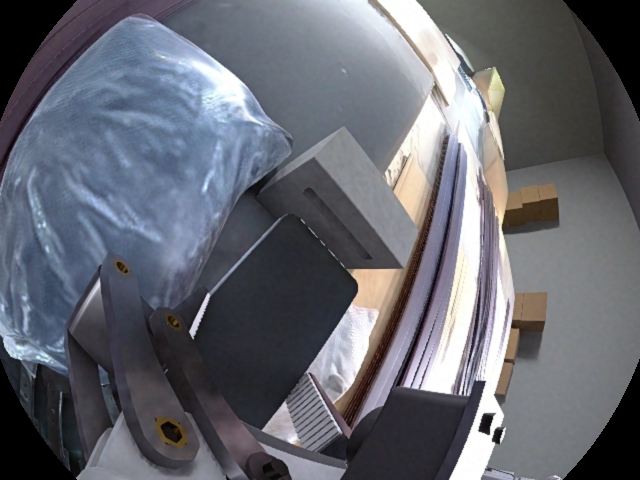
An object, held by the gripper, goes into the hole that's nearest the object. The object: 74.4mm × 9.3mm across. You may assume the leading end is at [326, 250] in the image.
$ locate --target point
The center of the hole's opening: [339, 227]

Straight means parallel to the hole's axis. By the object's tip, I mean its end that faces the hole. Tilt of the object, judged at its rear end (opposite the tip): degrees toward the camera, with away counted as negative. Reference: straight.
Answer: 4.1°
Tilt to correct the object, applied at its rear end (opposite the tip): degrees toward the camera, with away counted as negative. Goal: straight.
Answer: -4.1°
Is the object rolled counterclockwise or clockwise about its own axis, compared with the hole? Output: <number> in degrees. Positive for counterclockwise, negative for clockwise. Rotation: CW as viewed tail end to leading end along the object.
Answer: 6.5
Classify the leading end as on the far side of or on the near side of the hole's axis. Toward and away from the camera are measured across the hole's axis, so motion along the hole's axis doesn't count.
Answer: Near side
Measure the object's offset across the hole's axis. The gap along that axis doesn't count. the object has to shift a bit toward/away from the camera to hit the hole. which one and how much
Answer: away, 4.3 mm
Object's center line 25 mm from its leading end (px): [305, 278]
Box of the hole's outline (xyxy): [300, 186, 373, 259]
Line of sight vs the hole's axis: 58.2°
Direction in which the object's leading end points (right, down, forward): [0.54, -0.67, 0.51]
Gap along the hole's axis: 24.0 mm
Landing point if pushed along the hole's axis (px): [342, 225]
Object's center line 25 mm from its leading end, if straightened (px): [307, 280]
